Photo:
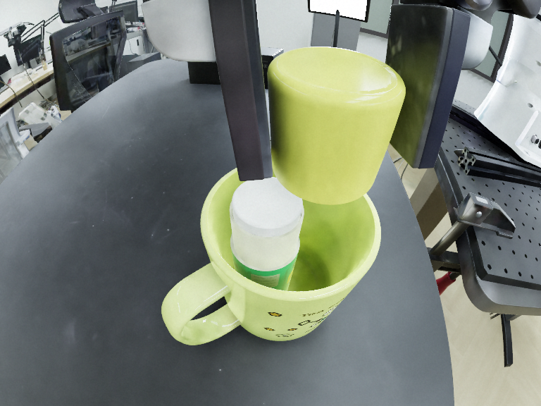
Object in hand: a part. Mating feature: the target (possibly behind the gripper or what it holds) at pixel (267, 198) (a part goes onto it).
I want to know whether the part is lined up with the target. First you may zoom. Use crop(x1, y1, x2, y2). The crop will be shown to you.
crop(160, 0, 450, 290)
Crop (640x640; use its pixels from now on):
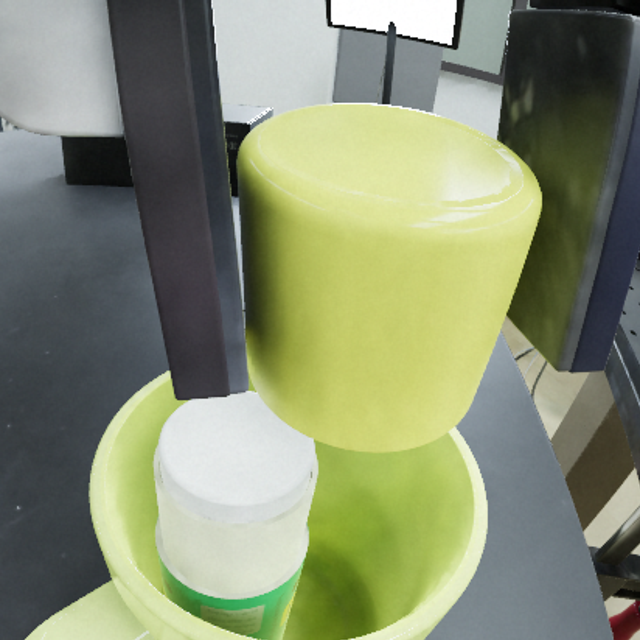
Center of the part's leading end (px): (363, 357)
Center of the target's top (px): (237, 438)
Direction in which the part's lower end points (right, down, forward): [0.05, 0.58, 0.82]
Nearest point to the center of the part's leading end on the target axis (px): (242, 340)
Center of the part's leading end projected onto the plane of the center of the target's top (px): (339, 454)
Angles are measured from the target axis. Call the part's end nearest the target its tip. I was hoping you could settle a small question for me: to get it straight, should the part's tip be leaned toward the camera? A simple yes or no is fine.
Yes
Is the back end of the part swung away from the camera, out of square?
No
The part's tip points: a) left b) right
b
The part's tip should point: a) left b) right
a
